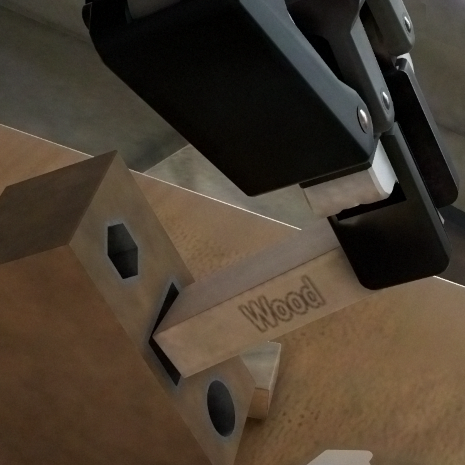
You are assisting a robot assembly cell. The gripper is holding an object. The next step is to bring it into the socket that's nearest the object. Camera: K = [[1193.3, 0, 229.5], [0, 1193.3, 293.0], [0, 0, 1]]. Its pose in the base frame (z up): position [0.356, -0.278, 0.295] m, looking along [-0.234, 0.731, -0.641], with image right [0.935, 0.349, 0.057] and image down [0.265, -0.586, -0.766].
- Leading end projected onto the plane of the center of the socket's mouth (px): (173, 334)
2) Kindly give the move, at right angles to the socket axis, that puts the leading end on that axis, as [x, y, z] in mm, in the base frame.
[-0.1, 0.6, 0.1]
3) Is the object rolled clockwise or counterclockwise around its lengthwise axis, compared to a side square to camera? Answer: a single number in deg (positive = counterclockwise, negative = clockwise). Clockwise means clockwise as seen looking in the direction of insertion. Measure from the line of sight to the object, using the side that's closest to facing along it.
+21
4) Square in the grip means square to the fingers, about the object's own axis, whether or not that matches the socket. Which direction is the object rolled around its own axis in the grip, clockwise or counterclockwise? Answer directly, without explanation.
Clockwise
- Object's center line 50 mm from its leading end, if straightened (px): (354, 289)
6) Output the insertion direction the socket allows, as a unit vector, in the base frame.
[-0.86, -0.13, -0.50]
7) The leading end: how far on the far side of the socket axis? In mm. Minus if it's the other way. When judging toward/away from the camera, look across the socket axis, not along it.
0
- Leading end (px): (182, 332)
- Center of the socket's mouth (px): (174, 333)
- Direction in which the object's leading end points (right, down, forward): [-0.77, 0.37, 0.52]
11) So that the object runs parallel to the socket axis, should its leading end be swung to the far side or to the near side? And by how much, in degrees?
Near side, 7°
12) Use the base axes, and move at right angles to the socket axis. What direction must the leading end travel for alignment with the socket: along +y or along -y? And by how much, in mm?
+y, 1 mm
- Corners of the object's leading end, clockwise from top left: (181, 288), (212, 329), (183, 379), (150, 336)
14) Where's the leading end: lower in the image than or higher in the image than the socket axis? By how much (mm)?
0 mm
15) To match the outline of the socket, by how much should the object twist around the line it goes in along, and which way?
Anticlockwise, 8°.
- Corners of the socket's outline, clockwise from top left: (172, 281), (198, 324), (176, 387), (147, 342)
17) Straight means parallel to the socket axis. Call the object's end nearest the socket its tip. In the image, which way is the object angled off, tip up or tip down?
Tip down
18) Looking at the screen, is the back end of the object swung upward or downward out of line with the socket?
upward
